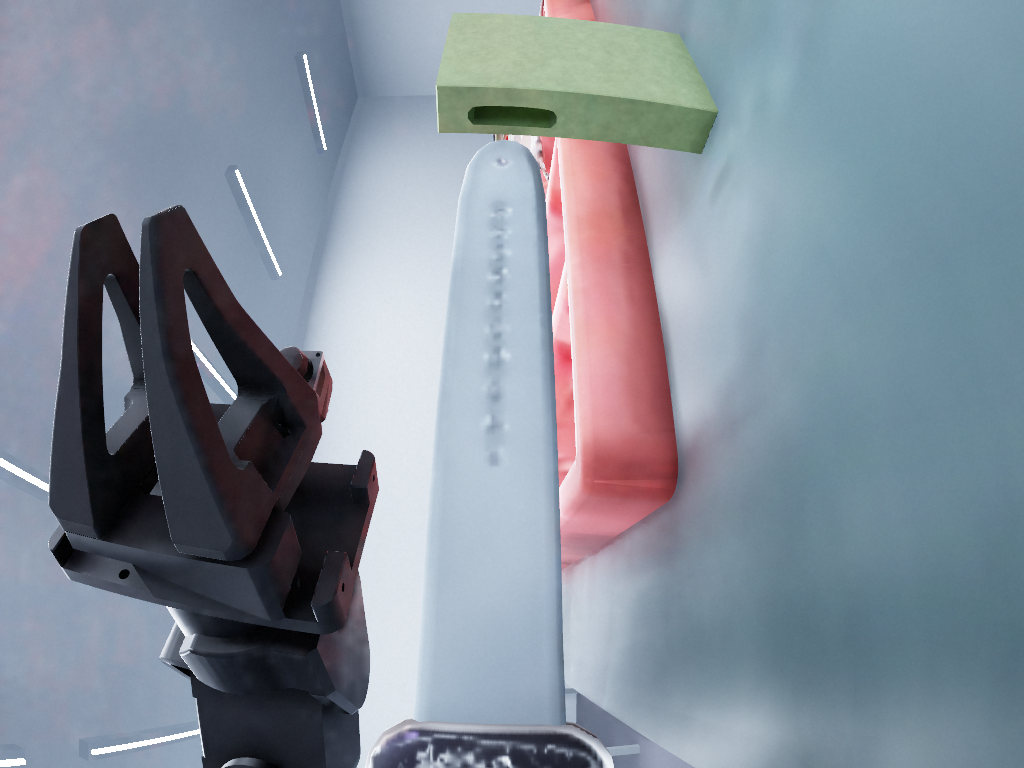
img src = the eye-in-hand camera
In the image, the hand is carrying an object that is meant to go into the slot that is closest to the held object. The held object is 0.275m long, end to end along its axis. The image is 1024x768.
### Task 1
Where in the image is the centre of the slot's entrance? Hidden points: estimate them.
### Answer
(512, 116)
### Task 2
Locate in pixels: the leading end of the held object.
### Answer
(503, 143)
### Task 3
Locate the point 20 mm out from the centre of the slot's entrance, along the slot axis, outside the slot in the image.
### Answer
(512, 160)
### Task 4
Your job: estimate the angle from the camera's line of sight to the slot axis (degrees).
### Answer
34
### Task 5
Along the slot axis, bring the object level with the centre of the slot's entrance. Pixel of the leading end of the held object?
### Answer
(504, 125)
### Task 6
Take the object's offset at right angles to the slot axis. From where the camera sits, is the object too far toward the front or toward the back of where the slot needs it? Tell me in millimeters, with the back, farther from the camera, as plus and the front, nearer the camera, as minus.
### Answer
+3.4 mm
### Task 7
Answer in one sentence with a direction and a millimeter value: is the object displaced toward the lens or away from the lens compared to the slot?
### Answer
It is displaced 3.4 mm away from the lens.
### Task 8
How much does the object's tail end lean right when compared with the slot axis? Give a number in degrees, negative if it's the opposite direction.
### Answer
0
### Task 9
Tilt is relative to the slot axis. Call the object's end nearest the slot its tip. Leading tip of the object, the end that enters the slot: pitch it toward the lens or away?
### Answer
Toward the lens
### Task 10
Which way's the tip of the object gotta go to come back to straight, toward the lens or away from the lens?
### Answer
Toward
